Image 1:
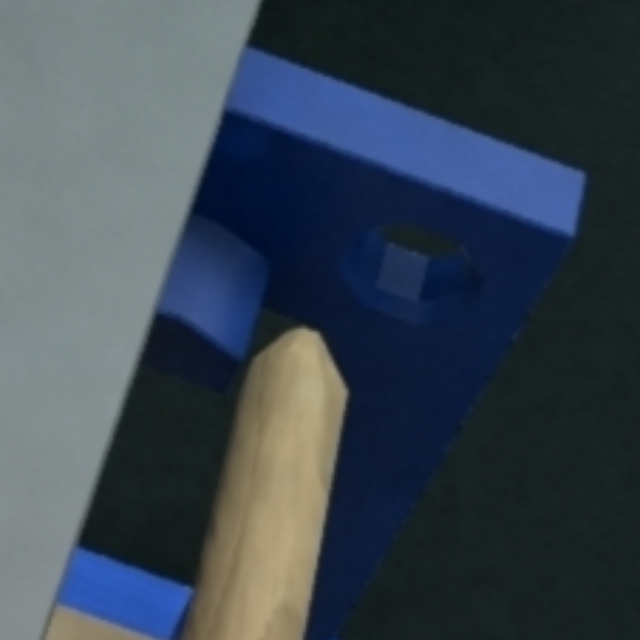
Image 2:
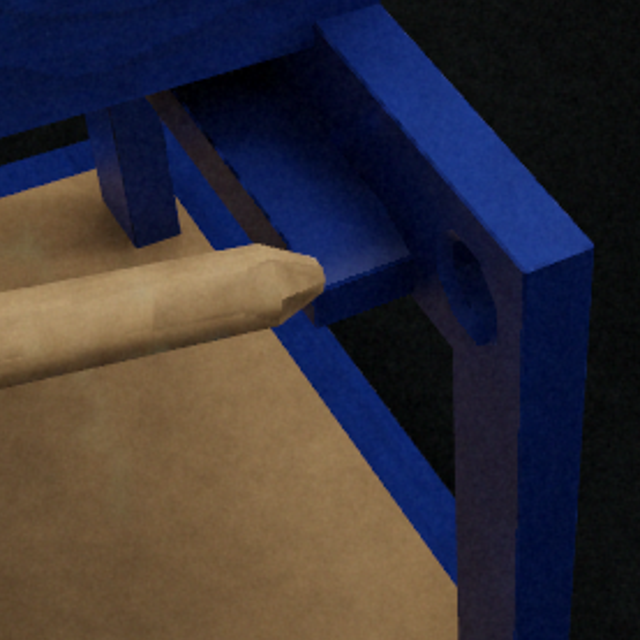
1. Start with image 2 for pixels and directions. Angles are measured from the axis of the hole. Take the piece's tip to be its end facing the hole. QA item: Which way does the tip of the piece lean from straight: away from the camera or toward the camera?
The tip leans 10° away from the camera.

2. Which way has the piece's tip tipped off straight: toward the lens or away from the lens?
Away from the lens, by 10°.

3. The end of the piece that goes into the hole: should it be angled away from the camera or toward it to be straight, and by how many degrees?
Toward the camera, 10°

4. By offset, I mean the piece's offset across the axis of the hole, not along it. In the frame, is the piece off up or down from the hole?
up

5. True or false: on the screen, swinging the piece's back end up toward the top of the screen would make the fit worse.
True

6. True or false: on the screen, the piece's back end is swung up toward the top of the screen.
True

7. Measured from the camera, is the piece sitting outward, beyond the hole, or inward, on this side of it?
Outward

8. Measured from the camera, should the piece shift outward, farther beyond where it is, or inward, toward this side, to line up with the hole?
Inward
